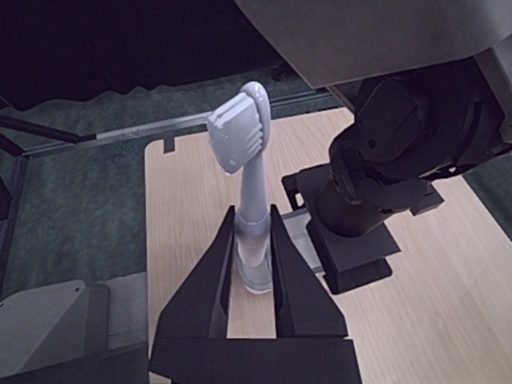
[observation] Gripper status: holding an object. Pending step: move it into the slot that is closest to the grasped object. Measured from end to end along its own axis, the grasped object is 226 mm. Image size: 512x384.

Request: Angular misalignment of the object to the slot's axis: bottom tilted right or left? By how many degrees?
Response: 0.7 degrees left
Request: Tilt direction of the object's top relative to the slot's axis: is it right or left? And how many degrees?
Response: 0.7 degrees right
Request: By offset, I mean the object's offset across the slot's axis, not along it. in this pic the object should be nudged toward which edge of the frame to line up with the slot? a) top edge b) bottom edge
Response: a
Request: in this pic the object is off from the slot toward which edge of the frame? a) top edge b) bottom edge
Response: b
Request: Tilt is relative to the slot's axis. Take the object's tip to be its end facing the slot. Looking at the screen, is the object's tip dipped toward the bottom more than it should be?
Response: No
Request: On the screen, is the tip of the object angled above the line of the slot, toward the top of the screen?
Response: Yes
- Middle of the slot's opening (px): [252, 256]
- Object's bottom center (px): [252, 255]
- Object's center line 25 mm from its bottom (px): [252, 251]
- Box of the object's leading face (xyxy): [241, 244, 263, 266]
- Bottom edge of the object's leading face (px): [252, 266]
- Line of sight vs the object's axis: 9.4 degrees
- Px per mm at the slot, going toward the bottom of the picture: 0.9
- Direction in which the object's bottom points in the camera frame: [-0.01, 0.42, 0.91]
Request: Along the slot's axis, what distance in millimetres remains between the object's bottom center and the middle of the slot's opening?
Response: Unclear when looking along the axis: about 0 to 25 mm. A look from the side would help.
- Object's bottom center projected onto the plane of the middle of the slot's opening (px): [252, 257]
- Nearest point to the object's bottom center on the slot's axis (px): [252, 253]
